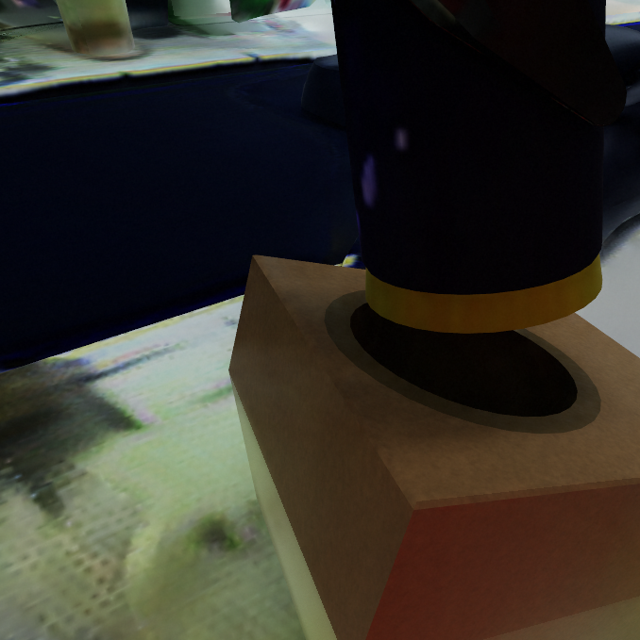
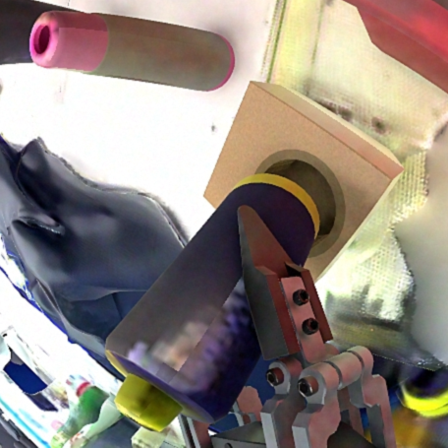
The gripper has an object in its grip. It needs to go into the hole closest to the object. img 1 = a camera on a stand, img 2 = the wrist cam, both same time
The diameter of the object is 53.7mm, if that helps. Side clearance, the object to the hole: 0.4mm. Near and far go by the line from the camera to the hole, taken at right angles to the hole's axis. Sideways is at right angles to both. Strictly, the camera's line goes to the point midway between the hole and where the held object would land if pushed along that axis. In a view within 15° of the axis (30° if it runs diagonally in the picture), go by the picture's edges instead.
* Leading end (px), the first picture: (482, 281)
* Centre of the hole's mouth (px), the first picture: (465, 349)
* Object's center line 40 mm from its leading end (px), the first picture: (472, 96)
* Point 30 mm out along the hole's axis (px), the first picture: (510, 227)
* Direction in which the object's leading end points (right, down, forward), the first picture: [0.07, 0.89, 0.45]
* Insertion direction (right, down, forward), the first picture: [-0.31, 0.88, 0.36]
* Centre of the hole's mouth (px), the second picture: (293, 205)
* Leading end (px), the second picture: (272, 216)
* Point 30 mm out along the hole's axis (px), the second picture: (262, 219)
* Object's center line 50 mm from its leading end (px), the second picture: (233, 279)
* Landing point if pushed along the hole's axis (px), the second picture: (286, 210)
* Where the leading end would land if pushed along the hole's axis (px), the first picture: (461, 339)
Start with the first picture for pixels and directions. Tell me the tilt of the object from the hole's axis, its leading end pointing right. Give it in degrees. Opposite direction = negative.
21.2
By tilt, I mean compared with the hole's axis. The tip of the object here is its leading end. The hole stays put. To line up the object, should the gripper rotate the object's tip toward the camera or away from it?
Rotate the tip 8.3° toward the camera.
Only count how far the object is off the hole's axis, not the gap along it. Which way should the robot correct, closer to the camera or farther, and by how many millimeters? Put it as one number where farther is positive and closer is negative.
-5 mm
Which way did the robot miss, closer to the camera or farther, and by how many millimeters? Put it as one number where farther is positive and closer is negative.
+5 mm
